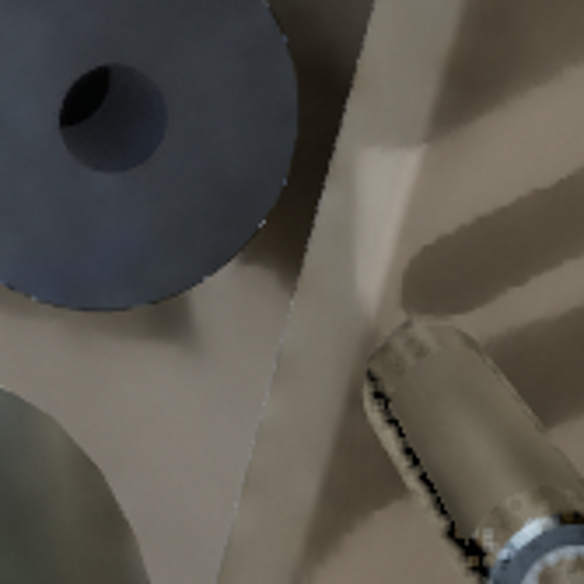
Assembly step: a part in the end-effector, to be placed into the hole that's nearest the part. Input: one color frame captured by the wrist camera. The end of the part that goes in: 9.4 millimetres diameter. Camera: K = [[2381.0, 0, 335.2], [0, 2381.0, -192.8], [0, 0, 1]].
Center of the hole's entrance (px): [113, 118]
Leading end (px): [393, 336]
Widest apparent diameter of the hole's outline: 111 px
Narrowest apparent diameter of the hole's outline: 105 px
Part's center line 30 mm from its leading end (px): [496, 488]
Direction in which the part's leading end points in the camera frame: [-0.19, -0.10, 0.98]
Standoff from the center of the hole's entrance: 100.3 mm
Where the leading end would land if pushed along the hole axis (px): [111, 117]
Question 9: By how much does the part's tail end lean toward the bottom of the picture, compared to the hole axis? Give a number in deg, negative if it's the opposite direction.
3.4
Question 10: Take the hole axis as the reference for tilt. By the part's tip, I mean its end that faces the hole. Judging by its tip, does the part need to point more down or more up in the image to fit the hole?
down
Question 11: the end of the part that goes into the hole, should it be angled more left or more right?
left
